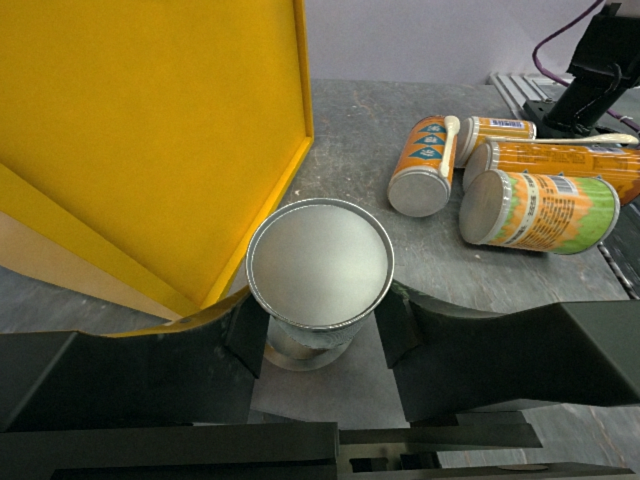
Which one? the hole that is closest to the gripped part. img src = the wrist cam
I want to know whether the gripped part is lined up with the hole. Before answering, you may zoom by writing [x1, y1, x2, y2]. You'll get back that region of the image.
[190, 150, 450, 410]
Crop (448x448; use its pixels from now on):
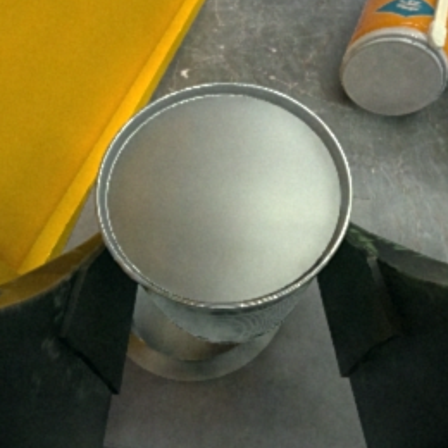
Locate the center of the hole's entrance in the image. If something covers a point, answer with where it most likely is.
x=196, y=271
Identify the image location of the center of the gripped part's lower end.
x=226, y=253
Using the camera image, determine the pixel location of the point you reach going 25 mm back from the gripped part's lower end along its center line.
x=225, y=231
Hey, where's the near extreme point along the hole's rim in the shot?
x=209, y=358
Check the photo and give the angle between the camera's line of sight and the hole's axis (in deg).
21
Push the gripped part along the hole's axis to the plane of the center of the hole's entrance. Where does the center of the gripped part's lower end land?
x=228, y=270
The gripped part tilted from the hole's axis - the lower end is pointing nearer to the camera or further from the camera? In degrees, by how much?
5° further
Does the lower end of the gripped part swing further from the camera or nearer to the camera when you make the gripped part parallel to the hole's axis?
Nearer
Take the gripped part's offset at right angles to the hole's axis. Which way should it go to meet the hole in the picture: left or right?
Left
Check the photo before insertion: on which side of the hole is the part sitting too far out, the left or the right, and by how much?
The right, 14.3 mm
